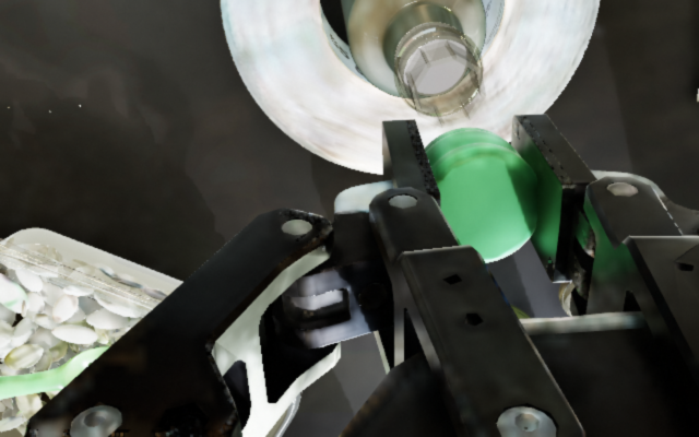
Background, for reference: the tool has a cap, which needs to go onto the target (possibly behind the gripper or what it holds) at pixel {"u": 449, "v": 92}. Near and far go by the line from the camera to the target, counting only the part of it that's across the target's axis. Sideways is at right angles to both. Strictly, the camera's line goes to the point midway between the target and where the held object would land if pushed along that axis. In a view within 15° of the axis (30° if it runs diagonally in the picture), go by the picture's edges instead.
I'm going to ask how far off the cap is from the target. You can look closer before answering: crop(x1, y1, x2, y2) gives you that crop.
crop(270, 0, 560, 290)
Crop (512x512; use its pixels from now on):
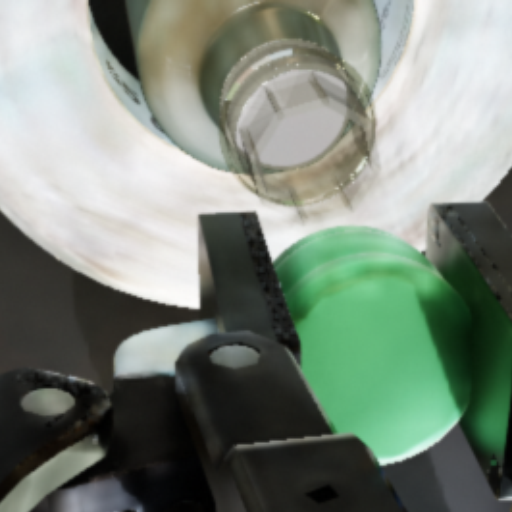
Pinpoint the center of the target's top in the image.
(316, 163)
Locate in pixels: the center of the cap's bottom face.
(344, 320)
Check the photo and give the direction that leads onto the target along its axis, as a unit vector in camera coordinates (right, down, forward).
[-0.05, -0.47, 0.88]
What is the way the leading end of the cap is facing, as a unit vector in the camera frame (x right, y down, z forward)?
[-0.05, -0.36, 0.93]
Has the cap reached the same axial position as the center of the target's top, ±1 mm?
No
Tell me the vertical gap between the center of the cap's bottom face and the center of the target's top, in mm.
38.6 mm
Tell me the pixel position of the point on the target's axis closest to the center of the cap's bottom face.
(366, 261)
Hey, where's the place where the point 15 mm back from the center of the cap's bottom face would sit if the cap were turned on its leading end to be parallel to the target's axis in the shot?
(368, 373)
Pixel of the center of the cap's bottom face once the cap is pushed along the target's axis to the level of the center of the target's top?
(298, 214)
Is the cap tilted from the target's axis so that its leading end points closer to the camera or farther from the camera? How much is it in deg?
Farther, 6°
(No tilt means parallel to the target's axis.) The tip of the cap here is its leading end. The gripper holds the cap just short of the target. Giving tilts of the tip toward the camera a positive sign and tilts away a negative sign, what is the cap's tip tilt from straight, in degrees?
-6°
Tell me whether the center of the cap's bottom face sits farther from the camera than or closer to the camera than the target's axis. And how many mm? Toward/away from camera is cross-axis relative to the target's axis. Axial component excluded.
Farther, 6.2 mm
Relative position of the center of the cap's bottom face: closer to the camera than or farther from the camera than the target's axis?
Farther
